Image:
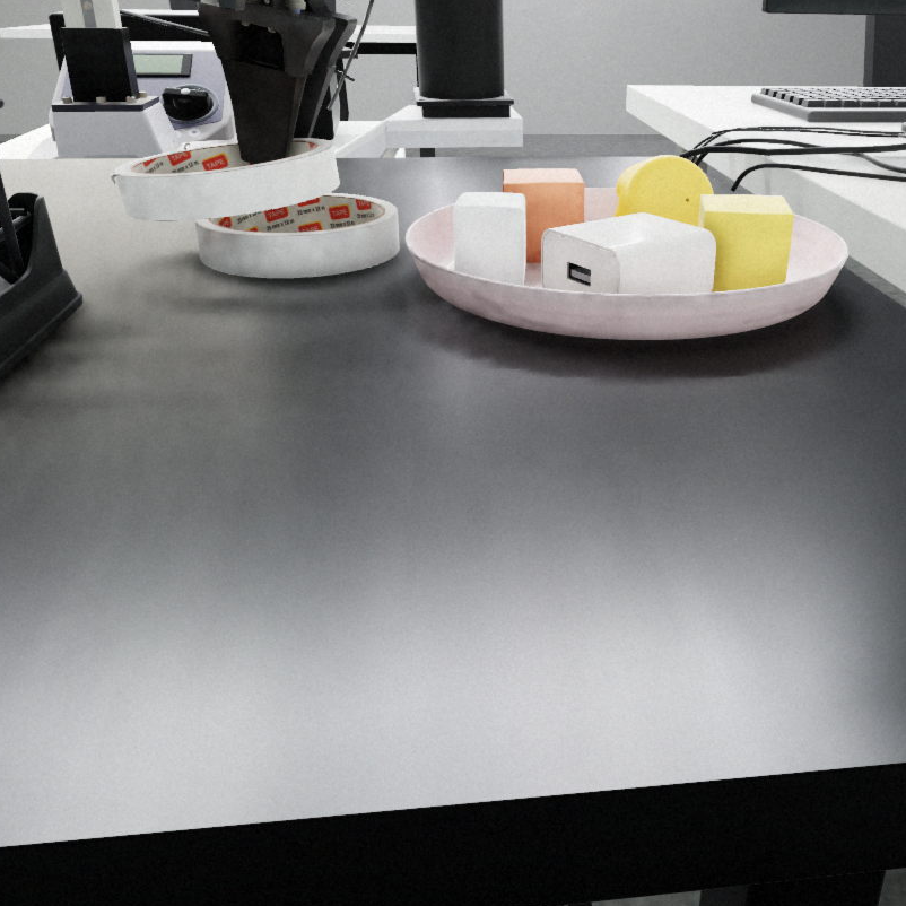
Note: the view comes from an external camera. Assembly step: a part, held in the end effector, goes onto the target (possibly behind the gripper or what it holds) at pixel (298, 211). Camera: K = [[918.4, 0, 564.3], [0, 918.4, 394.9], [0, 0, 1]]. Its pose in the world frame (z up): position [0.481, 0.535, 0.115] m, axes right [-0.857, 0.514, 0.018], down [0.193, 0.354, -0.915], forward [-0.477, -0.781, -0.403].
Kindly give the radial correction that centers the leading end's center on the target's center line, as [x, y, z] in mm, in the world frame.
[-26.7, 1.4, 0.0]
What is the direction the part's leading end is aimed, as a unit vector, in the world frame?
[-0.09, 0.05, -1.00]
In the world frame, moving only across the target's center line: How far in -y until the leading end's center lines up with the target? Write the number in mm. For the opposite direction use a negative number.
-1.4
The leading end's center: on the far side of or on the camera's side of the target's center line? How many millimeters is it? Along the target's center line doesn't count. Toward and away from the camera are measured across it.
Can't tell exactly from this view: probably between 9.0 mm to the camera's side and 1.0 mm to the far side. A closer look or another angle would help.
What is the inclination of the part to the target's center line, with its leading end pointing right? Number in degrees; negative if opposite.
6
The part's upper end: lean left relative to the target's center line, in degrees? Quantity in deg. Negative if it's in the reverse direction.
6
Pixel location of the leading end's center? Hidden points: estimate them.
(236, 196)
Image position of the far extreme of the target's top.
(293, 192)
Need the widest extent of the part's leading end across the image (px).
215 px
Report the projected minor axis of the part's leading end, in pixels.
35 px
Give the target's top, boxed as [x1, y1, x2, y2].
[194, 192, 398, 235]
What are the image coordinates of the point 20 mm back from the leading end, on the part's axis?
(225, 150)
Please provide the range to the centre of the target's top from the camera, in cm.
45.2 cm
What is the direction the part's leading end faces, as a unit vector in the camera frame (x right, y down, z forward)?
[0.08, 0.91, 0.41]
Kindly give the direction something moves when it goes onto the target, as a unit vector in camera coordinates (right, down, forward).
[-0.02, 0.91, 0.40]
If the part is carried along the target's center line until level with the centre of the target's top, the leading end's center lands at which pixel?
(238, 217)
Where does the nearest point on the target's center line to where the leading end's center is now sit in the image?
(296, 191)
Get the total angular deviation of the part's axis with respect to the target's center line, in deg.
6 degrees
